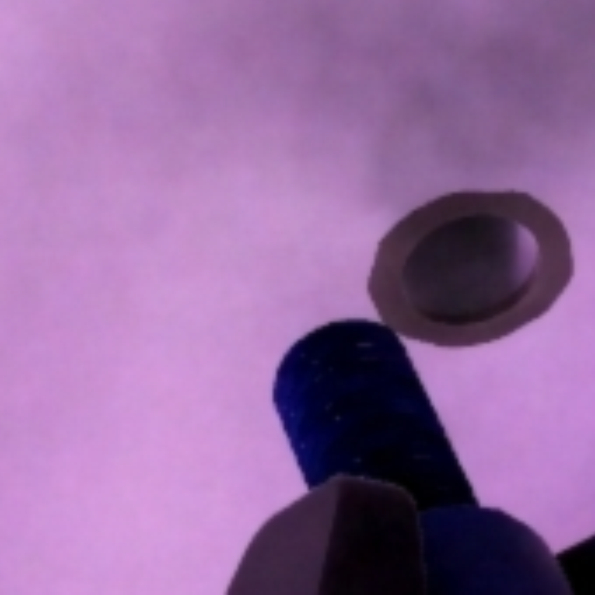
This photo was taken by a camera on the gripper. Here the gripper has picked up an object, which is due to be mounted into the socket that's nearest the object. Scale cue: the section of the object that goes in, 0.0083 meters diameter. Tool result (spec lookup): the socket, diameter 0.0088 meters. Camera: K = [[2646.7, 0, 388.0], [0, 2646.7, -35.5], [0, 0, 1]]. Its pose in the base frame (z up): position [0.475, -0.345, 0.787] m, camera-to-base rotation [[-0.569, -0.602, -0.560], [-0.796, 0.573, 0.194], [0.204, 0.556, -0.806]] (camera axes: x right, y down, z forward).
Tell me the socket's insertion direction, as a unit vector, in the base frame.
[0.00, 0.00, -1.00]

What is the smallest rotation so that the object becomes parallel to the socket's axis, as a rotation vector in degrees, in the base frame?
[-6, -5, 0]

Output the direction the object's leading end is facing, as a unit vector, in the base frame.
[-0.08, 0.11, -0.99]

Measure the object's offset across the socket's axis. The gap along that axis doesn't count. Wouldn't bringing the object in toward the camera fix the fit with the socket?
No

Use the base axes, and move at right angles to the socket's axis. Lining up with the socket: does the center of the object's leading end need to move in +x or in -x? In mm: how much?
8.2 mm -x

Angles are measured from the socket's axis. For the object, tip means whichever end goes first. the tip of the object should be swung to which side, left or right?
right

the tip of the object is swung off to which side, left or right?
left
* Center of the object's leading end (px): [338, 372]
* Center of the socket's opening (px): [471, 270]
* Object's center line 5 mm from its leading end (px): [359, 424]
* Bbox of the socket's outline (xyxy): [400, 214, 540, 324]
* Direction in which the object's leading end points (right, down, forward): [-0.25, -0.44, 0.86]
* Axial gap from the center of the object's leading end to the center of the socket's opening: 10.1 mm
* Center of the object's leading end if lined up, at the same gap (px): [510, 382]
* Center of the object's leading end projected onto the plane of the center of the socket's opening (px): [307, 258]
